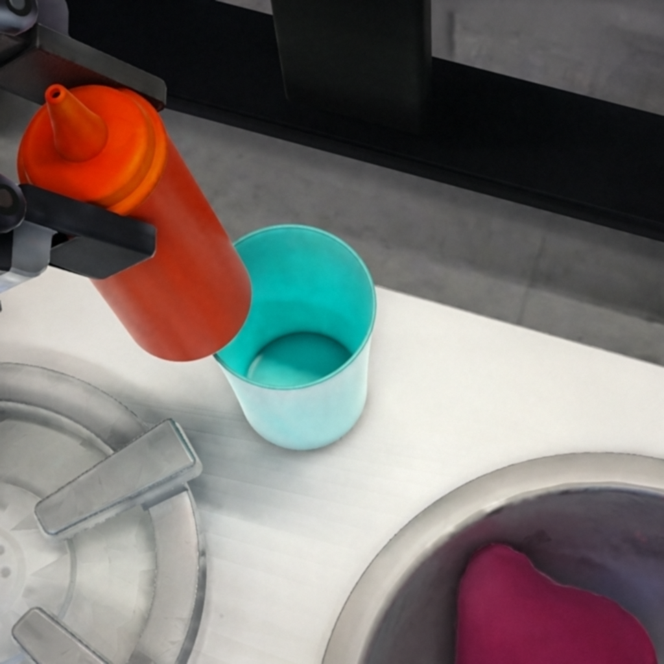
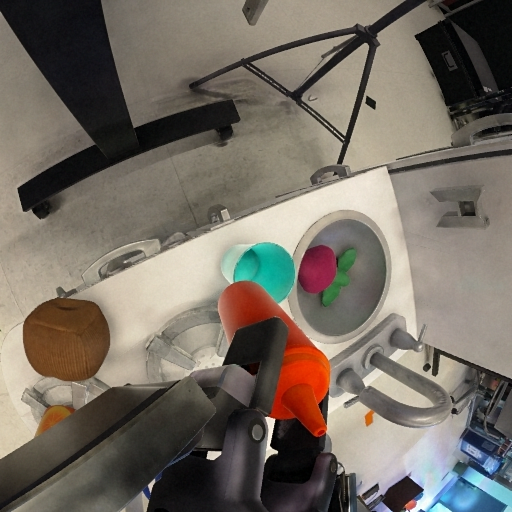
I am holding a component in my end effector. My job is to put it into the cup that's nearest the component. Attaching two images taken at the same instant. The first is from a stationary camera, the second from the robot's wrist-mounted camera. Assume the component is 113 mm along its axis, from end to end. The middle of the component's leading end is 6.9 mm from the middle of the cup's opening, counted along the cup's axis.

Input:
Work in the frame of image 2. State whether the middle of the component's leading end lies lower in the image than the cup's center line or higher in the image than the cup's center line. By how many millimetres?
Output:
lower, 17.5 mm
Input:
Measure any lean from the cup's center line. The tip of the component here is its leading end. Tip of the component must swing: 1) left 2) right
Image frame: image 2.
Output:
1
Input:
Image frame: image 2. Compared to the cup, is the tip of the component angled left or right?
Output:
Right.
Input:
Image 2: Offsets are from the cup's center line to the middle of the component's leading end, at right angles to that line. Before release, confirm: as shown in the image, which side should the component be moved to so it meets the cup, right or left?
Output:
Right
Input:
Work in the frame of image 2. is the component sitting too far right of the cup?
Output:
no
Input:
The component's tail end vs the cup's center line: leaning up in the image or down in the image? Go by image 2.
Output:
down
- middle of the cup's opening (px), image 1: (286,305)
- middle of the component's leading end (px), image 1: (188,301)
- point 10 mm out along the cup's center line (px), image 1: (283,290)
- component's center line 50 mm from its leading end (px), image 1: (137,222)
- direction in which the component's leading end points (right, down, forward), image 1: [0.17, 0.36, 0.92]
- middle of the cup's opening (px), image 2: (266,276)
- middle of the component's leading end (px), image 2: (243,304)
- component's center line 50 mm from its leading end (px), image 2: (264,340)
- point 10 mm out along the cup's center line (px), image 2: (271,278)
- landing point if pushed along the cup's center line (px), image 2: (240,302)
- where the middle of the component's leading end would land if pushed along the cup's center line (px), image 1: (191,310)
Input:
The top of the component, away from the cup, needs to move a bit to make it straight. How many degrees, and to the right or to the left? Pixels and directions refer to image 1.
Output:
7° to the right
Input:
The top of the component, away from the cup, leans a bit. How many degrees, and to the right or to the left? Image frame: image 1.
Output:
7° to the left
